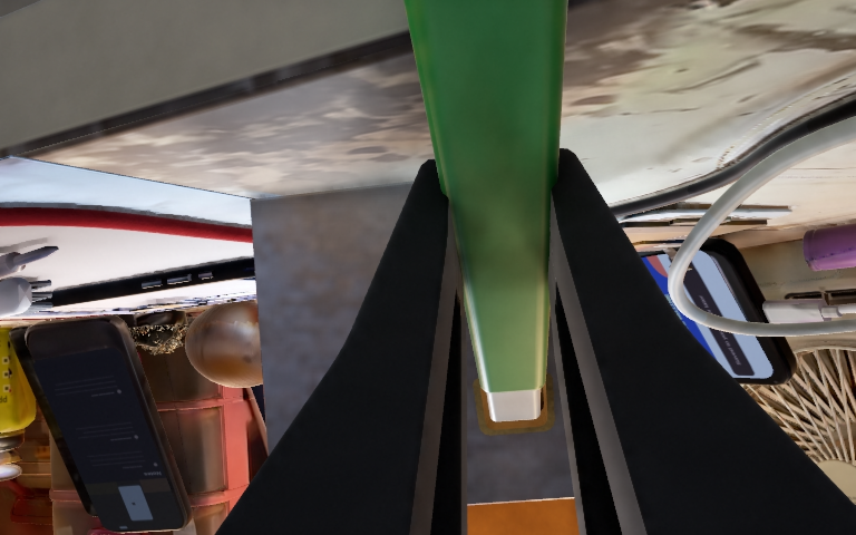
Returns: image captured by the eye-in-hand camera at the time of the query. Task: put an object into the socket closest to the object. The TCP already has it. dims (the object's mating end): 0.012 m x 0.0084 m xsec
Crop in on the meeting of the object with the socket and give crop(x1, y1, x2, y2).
crop(380, 215, 700, 535)
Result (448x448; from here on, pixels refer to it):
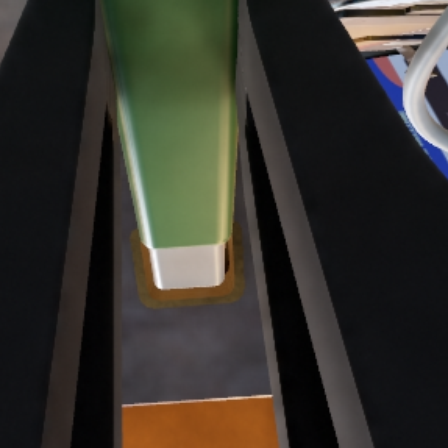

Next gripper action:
Swing the object's back end 25.6° down in the image, pivoting on its leading end. Then push it straight in.
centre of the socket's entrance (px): (188, 264)
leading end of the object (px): (188, 266)
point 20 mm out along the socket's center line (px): (187, 281)

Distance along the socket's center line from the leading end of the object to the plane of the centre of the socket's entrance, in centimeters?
Hard to tell from nearly end-on: roughly 0.00 to 0.90 cm. A side view would settle it.
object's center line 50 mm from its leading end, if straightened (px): (183, 320)
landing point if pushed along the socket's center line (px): (188, 264)
